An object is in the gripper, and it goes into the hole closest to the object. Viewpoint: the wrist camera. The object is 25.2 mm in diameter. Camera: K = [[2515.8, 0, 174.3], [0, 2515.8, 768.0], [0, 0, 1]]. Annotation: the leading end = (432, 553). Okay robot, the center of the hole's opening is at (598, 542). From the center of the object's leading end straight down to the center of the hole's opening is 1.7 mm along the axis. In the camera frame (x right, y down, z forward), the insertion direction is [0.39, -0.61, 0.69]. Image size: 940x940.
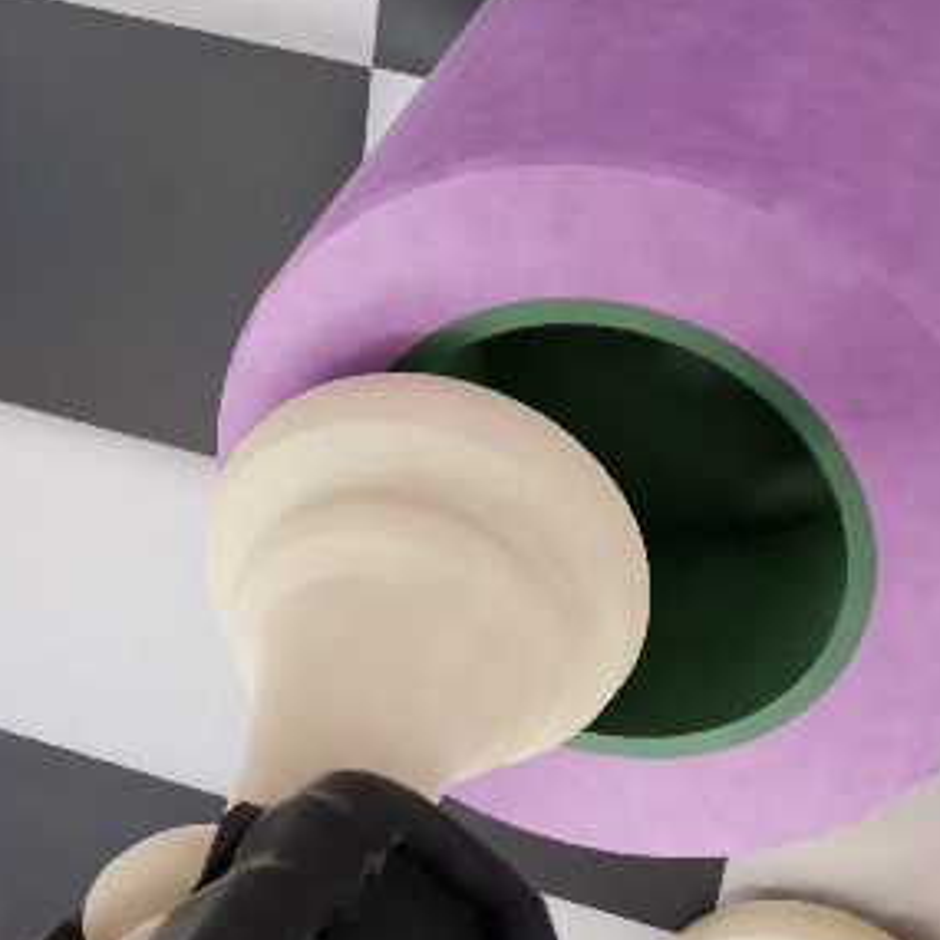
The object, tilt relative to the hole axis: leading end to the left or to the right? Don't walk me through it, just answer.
Left
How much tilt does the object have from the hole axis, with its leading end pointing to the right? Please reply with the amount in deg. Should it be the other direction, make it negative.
-4
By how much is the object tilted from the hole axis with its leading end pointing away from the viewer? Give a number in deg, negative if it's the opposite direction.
-1
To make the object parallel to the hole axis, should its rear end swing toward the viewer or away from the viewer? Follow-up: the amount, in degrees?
Toward, 1°
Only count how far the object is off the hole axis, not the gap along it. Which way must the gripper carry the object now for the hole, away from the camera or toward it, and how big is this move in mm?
Toward the camera, 5 mm.
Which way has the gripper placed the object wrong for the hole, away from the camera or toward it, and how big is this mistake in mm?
Away from the camera, 5 mm.
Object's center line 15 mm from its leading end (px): (358, 726)
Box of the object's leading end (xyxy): [222, 364, 652, 722]
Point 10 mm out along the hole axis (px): (546, 646)
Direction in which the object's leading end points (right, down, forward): [0.33, -0.66, 0.68]
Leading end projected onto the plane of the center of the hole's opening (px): (442, 536)
